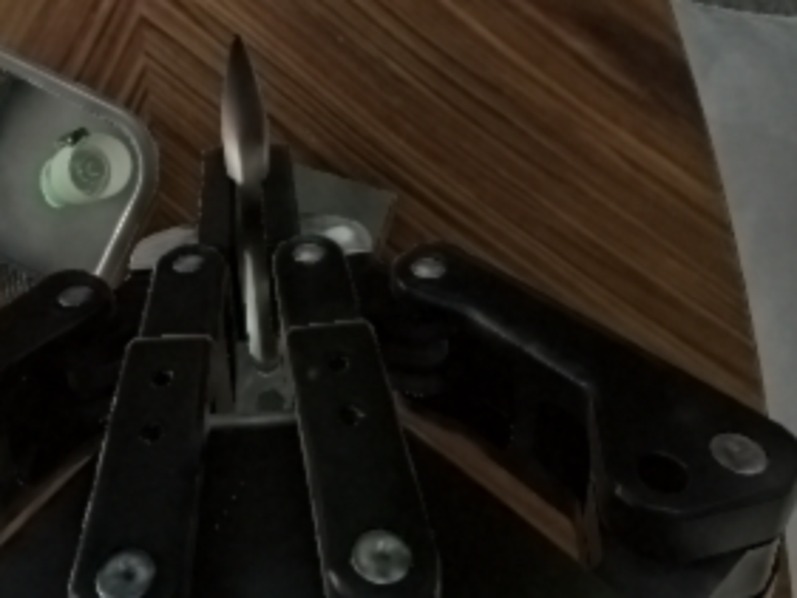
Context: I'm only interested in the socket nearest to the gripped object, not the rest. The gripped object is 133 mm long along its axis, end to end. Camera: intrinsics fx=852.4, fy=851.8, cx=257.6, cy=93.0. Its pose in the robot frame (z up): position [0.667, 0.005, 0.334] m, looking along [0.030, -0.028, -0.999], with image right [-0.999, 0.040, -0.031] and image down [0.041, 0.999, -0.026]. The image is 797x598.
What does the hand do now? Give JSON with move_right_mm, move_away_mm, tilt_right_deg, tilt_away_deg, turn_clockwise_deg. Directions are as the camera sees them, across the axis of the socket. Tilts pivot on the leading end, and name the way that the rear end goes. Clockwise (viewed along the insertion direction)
{"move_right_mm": -0.1, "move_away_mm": -3.0, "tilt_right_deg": 0, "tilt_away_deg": 1, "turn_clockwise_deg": 0}
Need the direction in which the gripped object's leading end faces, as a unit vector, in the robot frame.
[0.00, 0.63, -0.78]
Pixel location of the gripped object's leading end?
[267, 365]
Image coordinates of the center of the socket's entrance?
[270, 404]
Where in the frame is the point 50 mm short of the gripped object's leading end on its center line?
[259, 280]
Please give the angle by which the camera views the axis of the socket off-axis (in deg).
21°
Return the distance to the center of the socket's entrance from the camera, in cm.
27.2 cm
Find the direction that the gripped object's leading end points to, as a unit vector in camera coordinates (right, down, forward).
[0.05, 0.65, 0.76]
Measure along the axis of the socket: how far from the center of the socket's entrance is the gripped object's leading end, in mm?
20.9 mm
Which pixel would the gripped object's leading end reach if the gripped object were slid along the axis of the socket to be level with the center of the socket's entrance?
[270, 394]
